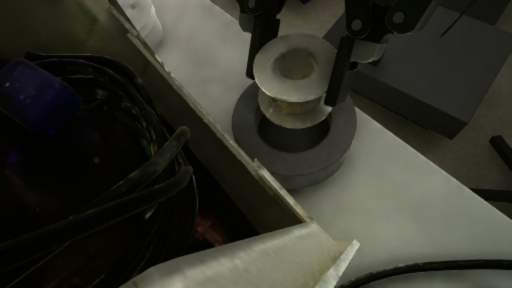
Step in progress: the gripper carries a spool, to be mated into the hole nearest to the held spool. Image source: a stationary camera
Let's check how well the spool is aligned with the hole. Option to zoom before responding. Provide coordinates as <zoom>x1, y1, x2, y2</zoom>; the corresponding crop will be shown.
<zoom>200, 30, 370, 200</zoom>
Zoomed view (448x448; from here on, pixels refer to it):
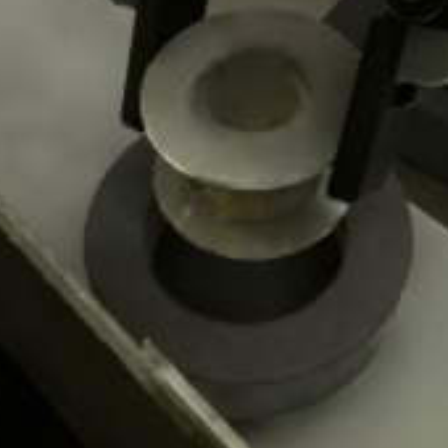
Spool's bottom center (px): [253, 174]
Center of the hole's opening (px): [244, 230]
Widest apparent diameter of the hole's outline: 206 px
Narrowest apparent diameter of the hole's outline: 177 px
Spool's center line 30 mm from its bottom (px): [253, 94]
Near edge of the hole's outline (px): [246, 323]
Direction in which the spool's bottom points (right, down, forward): [0.11, 0.46, 0.88]
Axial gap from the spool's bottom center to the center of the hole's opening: 4.8 mm
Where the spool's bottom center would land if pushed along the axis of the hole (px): [253, 184]
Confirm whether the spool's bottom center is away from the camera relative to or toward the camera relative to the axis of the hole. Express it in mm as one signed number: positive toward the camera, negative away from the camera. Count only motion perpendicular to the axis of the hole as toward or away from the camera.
-13.7
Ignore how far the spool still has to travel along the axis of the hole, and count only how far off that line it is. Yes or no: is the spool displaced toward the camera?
No
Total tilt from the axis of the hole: 2°
